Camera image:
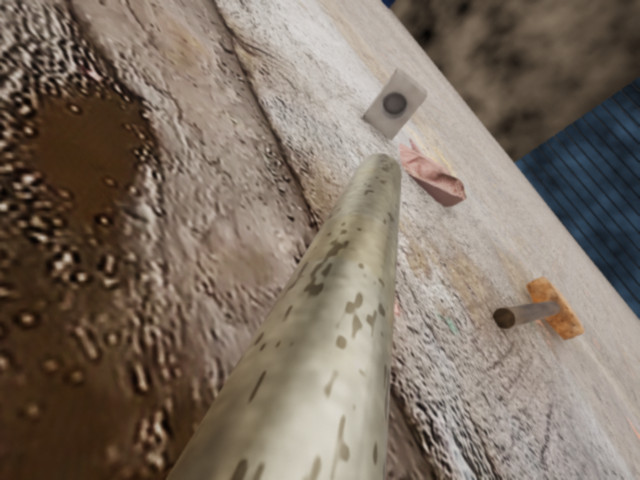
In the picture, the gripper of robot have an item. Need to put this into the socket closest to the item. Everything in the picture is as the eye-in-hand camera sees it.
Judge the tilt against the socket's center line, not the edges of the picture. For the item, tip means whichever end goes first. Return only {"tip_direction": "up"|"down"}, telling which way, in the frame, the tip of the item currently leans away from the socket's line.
{"tip_direction": "down"}

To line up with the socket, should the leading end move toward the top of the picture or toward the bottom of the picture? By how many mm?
Down, 1 mm
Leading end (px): [378, 176]
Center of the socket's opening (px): [393, 106]
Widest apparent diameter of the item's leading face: 46 px
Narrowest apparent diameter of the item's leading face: 44 px
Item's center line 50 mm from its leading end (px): [372, 194]

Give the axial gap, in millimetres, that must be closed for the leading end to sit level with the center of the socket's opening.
Can't tell exactly from nearly end-on: about 212 to 265 mm. A look from the side would help.
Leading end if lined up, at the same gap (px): [378, 176]
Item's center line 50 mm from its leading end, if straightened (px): [372, 205]
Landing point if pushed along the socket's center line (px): [394, 105]
